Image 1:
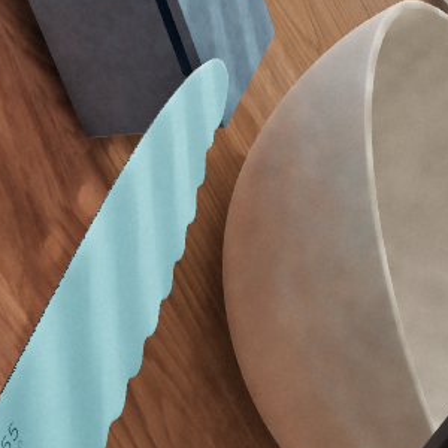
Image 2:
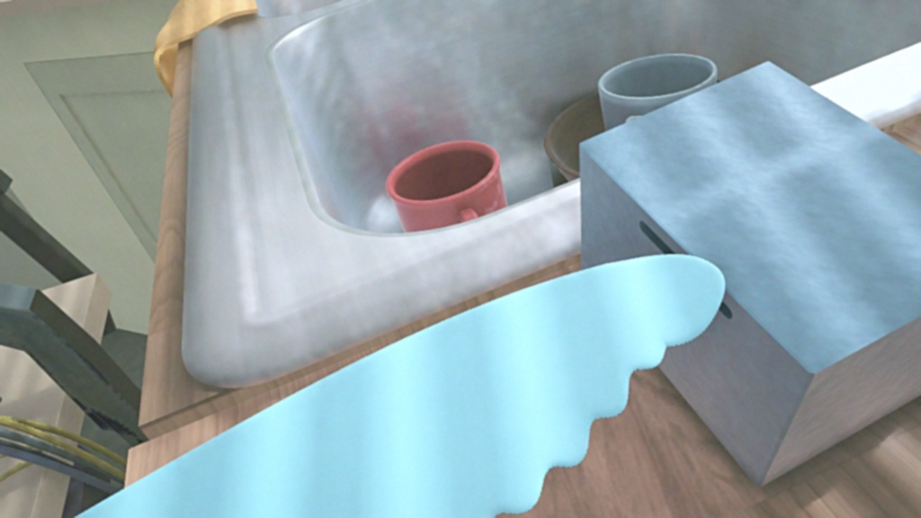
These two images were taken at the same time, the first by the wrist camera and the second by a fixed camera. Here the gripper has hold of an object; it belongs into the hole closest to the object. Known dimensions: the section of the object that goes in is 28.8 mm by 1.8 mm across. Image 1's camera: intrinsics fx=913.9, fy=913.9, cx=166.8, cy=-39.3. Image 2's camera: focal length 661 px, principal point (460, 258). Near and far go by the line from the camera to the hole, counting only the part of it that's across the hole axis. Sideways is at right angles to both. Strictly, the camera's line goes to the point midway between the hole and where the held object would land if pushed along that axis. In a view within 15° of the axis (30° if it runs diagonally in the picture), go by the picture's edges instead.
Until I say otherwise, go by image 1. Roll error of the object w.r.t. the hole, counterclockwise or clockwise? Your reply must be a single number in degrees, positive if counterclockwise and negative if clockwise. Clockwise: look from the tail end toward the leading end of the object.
-6

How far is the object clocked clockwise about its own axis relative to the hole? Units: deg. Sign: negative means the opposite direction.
6

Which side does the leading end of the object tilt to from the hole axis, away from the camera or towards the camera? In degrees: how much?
Towards, 1°

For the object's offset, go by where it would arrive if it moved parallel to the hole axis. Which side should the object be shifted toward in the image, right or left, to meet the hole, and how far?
Left, 18.2 mm
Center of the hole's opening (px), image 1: (172, 31)
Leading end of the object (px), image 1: (225, 69)
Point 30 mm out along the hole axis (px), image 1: (132, 89)
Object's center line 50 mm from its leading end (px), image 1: (162, 185)
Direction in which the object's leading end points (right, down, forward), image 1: [0.35, -0.45, 0.82]
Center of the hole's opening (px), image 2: (682, 266)
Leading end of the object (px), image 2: (717, 268)
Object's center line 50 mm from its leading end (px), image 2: (474, 395)
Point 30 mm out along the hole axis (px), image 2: (558, 327)
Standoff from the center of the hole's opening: 3.3 mm
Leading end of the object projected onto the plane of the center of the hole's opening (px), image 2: (732, 261)
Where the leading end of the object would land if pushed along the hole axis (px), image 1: (228, 63)
